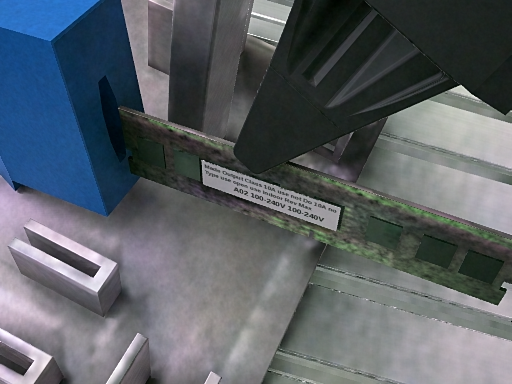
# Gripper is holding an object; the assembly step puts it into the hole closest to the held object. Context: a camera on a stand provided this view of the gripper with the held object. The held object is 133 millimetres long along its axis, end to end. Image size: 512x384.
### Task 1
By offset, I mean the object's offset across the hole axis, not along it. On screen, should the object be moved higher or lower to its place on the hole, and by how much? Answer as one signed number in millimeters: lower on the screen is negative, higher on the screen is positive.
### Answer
+5.1 mm
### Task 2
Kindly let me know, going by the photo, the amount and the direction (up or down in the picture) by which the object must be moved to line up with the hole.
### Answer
Up, 5.1 mm
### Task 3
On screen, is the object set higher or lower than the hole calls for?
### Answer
lower
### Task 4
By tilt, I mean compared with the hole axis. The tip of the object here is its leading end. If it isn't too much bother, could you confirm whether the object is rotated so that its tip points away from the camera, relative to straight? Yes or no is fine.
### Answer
No
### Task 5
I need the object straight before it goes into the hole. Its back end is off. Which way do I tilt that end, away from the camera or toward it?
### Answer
Toward the camera.
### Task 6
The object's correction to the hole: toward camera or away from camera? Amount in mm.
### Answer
Toward camera, 6.7 mm.
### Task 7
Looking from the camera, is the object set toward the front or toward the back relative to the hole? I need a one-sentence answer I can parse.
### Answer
It is set toward the back.
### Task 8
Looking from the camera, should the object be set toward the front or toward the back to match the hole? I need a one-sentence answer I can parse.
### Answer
It should be set toward the front.
